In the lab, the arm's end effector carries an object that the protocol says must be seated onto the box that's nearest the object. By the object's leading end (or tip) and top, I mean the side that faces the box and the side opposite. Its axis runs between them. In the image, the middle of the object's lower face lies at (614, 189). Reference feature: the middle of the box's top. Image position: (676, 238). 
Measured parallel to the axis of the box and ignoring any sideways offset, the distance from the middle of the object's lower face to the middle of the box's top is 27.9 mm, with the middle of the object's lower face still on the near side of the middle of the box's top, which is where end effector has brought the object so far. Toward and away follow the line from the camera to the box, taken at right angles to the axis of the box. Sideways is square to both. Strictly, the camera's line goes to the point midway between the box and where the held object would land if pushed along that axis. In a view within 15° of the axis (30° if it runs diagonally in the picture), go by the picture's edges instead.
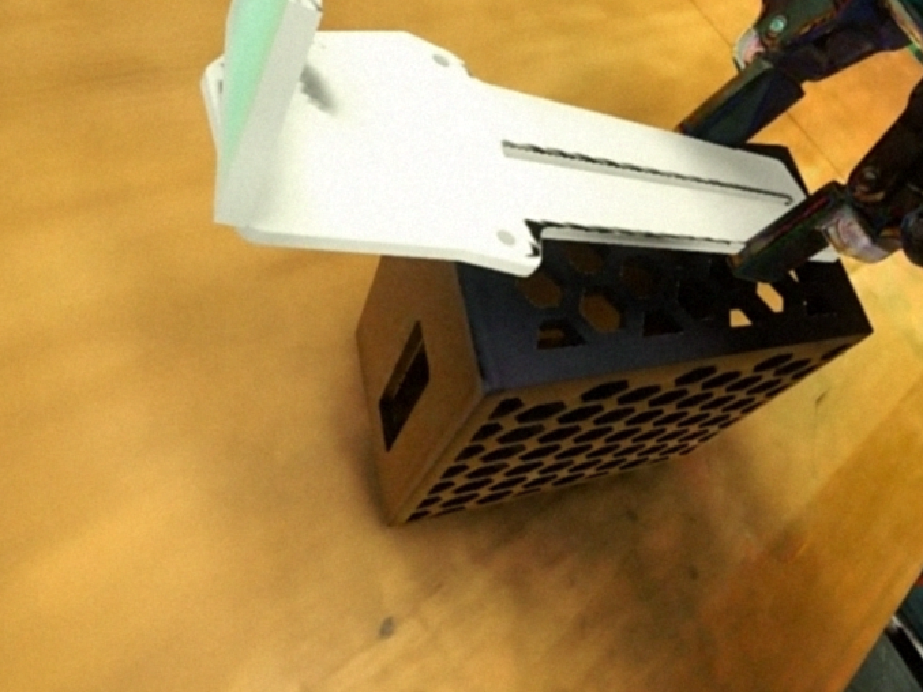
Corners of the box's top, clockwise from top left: (426, 121), (789, 144), (877, 332), (490, 393)
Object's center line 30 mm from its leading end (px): (686, 103)
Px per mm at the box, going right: 3.3
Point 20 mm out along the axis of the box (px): (708, 201)
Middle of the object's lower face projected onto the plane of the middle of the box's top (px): (573, 248)

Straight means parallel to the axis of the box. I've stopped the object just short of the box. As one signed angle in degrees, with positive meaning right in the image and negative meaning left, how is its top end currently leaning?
3°

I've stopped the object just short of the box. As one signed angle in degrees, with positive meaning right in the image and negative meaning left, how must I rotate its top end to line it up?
-3°

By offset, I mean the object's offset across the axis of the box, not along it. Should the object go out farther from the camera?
Yes

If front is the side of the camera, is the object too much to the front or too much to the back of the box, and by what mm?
Too much to the front, 27.5 mm.

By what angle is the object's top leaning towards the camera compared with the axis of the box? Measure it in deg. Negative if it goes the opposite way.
-14
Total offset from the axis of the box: 34.8 mm
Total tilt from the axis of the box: 14°
